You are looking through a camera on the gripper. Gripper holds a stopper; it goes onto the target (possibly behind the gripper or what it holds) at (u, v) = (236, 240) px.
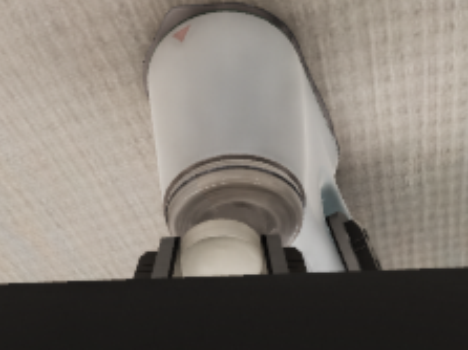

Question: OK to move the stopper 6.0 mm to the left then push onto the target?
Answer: No. That move goes the wrong way. Swing the stopper's rear end 5° further from the camera, pivoting on its leading end. Move the stopper 6.0 mm to the right. Then push it straight on.
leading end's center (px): (221, 249)
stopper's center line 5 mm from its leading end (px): (221, 258)
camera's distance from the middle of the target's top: 21.3 cm
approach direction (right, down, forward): [-0.06, -0.74, 0.67]
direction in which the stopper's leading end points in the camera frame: [-0.05, -0.68, 0.73]
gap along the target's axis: 4.2 mm
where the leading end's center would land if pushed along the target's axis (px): (220, 240)
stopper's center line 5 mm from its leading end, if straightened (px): (221, 259)
